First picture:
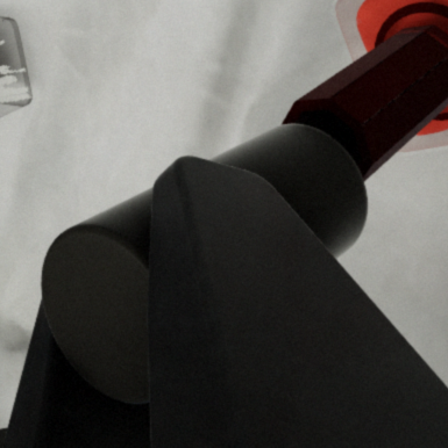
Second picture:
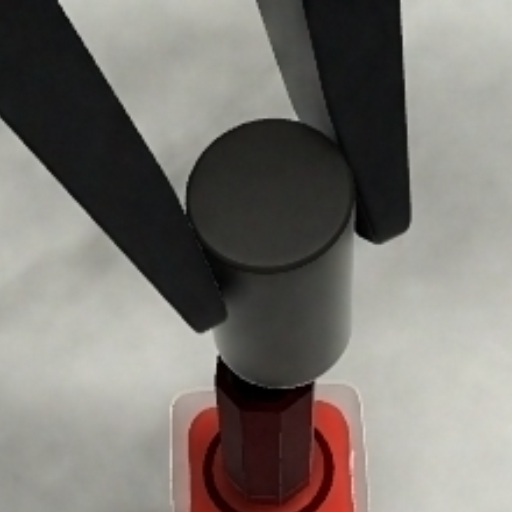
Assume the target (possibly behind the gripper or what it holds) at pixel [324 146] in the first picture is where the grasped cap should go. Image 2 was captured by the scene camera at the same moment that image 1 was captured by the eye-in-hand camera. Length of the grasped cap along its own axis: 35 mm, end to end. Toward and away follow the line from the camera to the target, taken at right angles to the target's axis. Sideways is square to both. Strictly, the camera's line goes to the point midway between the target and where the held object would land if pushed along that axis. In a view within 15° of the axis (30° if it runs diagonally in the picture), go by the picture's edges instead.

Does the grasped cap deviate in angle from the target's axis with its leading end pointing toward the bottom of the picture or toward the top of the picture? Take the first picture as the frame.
Down
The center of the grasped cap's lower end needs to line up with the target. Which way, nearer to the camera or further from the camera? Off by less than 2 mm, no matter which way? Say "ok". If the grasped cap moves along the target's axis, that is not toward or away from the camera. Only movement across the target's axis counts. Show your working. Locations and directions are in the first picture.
The first picture: leading end at [304, 191], target at [324, 146]
The second picture: leading end at [282, 322], target at [265, 367]
Let g be the gap along the axis, d the offset away from the first picture's camera, and s the offset downward in the first picture
s ≈ 2.7 mm
In the first picture it looks 5.1 mm out along the axis: 0.62 g + 0.78 d - 0.02 s = 5.1
In the second picture it looks 2.2 mm across the axis (right is positive): 0.92 d - 0.4 s = 2.2
Solving: g = 3.8 mm, d = 3.6 mm
So: Nearer
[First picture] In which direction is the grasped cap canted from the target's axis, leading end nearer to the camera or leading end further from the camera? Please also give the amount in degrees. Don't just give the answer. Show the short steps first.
If it were straight, the grasped cap would be seen about 41° from end-on
It's seen about 37° from end-on
Its tail end leans 41 - 37 = 4° nearer to the camera, so its leading end points further from the camera
So: Further, 4°
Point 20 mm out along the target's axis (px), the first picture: [229, 220]
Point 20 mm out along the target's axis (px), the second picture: [262, 286]
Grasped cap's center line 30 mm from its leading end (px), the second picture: [270, 213]
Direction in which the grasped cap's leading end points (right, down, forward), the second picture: [0.17, 0.23, 0.96]
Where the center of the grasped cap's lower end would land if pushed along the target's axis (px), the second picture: [282, 337]
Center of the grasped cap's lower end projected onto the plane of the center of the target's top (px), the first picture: [321, 177]
